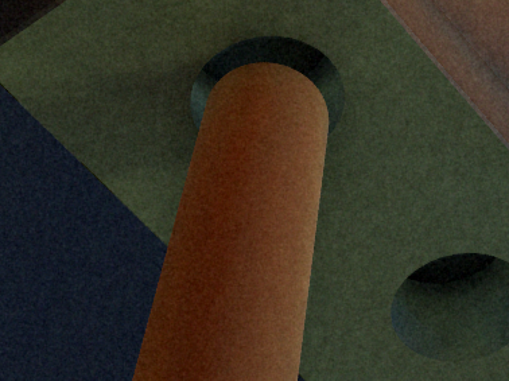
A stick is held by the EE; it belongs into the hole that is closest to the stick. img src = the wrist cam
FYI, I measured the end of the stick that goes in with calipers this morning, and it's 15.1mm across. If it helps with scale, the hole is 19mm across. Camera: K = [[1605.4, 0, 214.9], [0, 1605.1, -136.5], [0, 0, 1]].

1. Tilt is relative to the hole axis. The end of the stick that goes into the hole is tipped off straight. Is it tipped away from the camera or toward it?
away

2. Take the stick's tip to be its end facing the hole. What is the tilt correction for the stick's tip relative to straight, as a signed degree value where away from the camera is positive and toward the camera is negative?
-7.2°

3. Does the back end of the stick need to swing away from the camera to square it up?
Yes

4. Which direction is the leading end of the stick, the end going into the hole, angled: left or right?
right

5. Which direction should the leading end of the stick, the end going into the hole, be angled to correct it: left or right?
left
